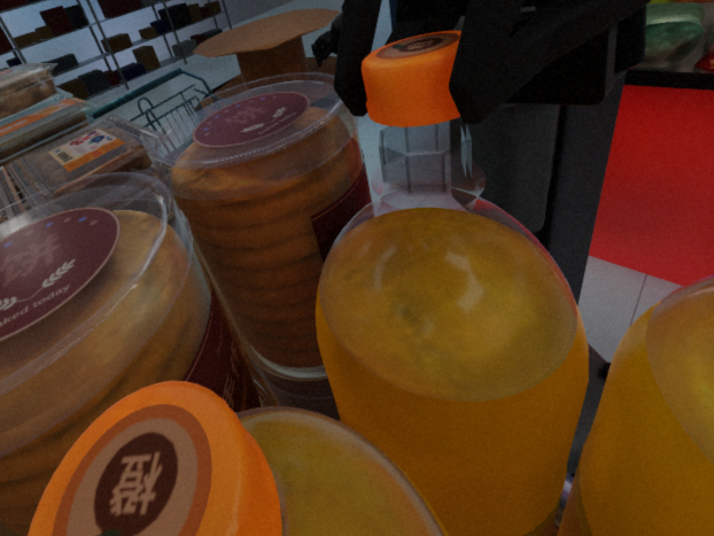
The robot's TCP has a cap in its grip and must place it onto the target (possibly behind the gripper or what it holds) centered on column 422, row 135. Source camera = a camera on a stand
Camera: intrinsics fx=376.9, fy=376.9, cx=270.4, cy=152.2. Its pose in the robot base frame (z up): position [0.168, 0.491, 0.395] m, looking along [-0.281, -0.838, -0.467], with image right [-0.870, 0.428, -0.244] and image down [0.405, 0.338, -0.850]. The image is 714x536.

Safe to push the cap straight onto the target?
No. Tilt the cap's upper end 4° right and 3° towards the camera, pivoting on its lower end. Shift the cap 1.1 mm left and 2.3 mm towards the camera. Then slide it straight on.
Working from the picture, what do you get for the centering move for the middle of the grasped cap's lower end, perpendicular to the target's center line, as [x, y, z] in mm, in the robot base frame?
[2.4, 0.9, 0.0]
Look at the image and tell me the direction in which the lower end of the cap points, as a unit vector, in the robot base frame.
[-0.01, 0.09, -1.00]
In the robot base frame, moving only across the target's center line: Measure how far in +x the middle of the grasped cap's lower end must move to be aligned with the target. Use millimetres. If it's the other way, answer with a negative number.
2.4
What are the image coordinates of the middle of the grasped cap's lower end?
(424, 102)
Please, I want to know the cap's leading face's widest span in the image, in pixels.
122 px
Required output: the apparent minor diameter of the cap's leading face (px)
41 px
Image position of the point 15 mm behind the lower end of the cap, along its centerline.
(416, 50)
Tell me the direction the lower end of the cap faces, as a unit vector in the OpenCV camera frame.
[0.29, 0.87, 0.39]
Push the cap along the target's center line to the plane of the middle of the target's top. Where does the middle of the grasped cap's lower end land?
(426, 131)
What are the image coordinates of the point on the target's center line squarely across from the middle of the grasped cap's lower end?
(420, 106)
